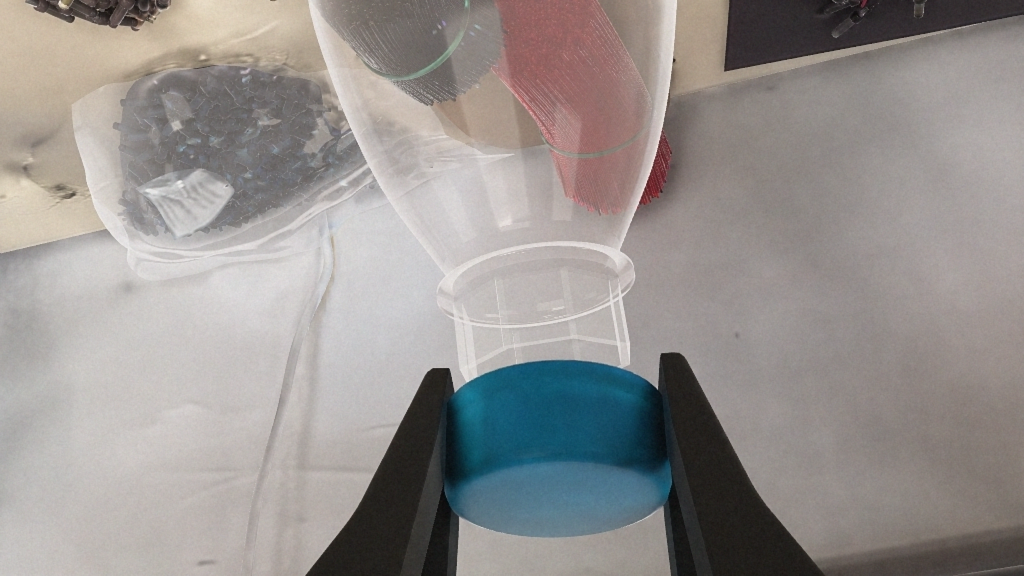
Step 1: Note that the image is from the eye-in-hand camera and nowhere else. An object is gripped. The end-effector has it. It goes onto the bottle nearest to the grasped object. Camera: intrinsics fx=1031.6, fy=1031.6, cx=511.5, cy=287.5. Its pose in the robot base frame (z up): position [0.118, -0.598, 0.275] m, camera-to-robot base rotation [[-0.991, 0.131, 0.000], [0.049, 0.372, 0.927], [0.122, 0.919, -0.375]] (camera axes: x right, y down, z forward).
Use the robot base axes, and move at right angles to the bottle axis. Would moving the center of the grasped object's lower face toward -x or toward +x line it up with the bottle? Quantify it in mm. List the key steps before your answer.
Move to the right ≈ -0.2 mm, along [-1.00, -0.03, 0.00]
Move away from the viewer ≈ -0.1 mm, along [-0.03, 1.00, 0.00]
x: -0.2 × -1.0 + -0.1 × -0.03 = 0.2 mm
So: +x, 0.2 mm

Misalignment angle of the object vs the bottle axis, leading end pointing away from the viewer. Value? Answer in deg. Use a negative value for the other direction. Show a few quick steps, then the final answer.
Leading end at (554, 411)
10 mm back along its center line: (557, 474)
If it were straight, that would be at (563, 477)
The difference has a component of 2.7 px toward the viewer
At about 1.4 px/mm, that's 2.7 / 1.4 = 1.9 mm
Its rear end leans asin(1.9 / 10) = 11° that way, so its leading end points away from the viewer
So: 11

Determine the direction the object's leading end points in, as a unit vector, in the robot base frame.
[-0.09, 0.19, -0.98]

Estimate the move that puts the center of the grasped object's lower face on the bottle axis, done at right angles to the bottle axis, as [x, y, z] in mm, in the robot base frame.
[0.2, -0.1, 0.0]

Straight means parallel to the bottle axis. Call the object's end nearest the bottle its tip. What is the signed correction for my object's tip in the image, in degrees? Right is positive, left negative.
-5°

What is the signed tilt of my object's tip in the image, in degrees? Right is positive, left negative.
5°

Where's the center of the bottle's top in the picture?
(546, 366)

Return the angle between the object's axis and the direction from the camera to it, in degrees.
64°

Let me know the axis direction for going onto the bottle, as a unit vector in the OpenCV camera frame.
[-0.12, -0.92, 0.38]

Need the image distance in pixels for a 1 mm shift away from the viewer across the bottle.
2.0

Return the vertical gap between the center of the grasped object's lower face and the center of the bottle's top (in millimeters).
7.0 mm

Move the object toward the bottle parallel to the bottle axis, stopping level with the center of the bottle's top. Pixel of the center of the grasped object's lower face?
(548, 367)
